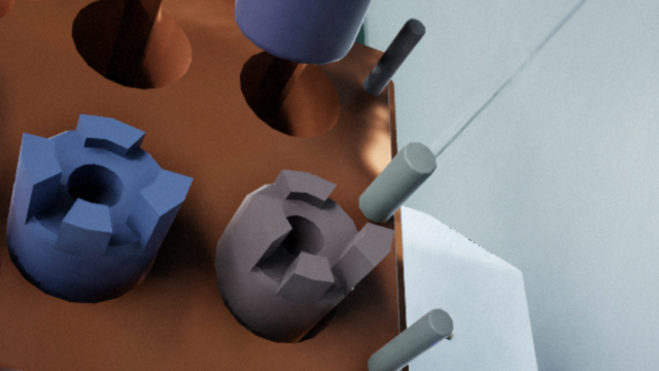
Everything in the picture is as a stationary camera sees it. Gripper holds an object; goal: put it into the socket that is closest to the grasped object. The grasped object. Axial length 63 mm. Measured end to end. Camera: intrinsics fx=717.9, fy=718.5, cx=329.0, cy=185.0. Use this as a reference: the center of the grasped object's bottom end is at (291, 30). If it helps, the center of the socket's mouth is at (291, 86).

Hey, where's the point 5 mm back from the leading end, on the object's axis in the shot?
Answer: (298, 12)
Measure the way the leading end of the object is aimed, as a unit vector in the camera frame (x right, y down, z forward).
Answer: [-0.34, 0.69, 0.64]
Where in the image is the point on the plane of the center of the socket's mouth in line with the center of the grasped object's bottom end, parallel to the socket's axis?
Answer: (261, 85)
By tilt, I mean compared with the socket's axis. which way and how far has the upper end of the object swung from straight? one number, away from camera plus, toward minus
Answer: +9°
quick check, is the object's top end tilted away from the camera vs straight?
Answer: yes
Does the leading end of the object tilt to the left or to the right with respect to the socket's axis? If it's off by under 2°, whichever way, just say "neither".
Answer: Right
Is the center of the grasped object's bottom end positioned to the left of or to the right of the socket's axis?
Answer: Left
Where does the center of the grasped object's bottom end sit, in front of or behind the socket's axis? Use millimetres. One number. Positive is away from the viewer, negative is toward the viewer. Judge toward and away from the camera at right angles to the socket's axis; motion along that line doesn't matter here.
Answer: -5.3
